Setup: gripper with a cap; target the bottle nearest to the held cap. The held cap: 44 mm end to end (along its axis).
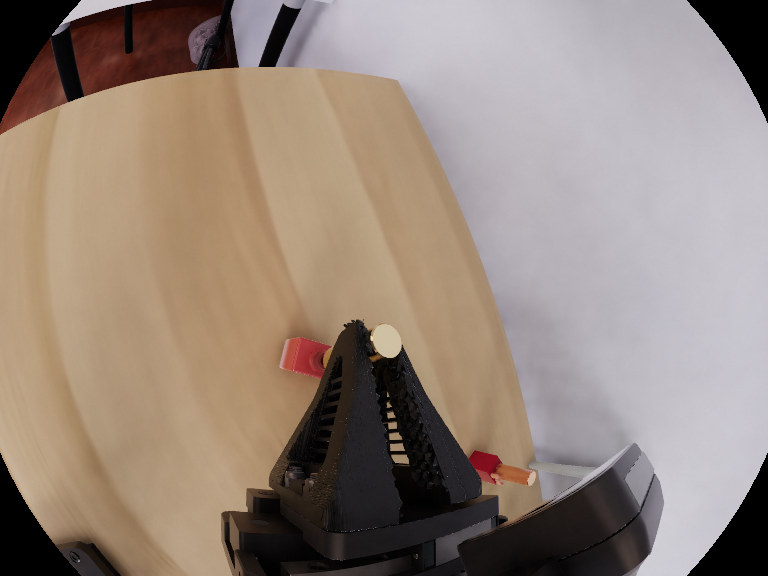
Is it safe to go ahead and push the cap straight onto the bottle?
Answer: Not yet. Swing the cap's tail end 13 degrees toward the bottom of the picture and 3 degrees to the near side, pivoting on its leading end. Then push it straight on.
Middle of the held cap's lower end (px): x=338, y=362
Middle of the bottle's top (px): x=326, y=360
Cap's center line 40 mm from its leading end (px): x=382, y=343
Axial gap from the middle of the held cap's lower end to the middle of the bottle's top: 19 mm
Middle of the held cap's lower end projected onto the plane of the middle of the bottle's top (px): x=325, y=361
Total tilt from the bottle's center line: 13 degrees
